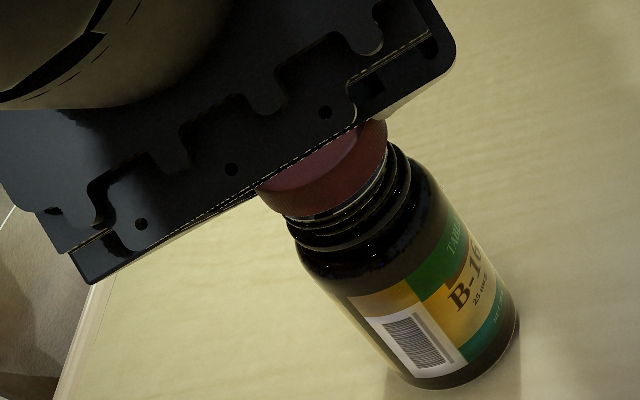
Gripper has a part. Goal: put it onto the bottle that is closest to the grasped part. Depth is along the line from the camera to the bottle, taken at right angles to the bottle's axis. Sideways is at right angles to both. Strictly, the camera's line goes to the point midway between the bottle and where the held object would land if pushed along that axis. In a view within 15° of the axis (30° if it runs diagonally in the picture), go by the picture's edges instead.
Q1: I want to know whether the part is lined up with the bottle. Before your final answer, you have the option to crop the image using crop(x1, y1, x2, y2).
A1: crop(220, 60, 430, 270)
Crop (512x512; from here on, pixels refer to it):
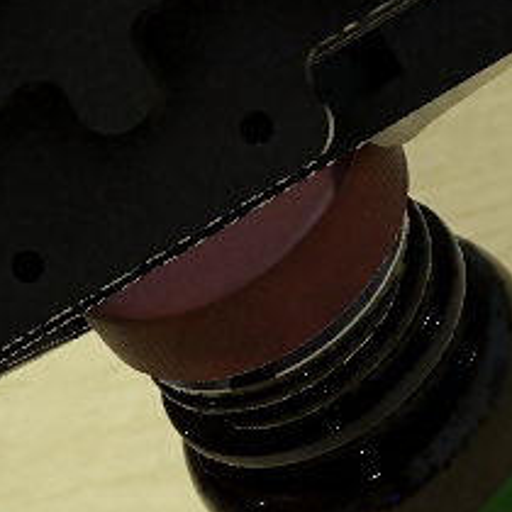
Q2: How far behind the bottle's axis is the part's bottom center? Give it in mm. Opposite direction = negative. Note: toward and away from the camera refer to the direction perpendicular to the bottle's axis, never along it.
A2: 0.4
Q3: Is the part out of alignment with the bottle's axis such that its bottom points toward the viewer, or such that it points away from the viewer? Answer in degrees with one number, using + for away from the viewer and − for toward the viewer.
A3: 4
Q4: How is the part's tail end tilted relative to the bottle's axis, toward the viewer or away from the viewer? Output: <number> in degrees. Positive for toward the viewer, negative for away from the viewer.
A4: 4
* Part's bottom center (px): [247, 234]
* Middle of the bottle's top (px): [262, 263]
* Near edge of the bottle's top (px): [324, 344]
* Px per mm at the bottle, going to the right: 8.7
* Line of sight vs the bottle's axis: 52 deg
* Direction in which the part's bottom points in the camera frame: [0.47, 0.56, 0.68]
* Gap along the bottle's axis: 4.4 mm
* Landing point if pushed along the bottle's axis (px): [265, 258]
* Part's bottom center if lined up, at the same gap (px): [244, 238]
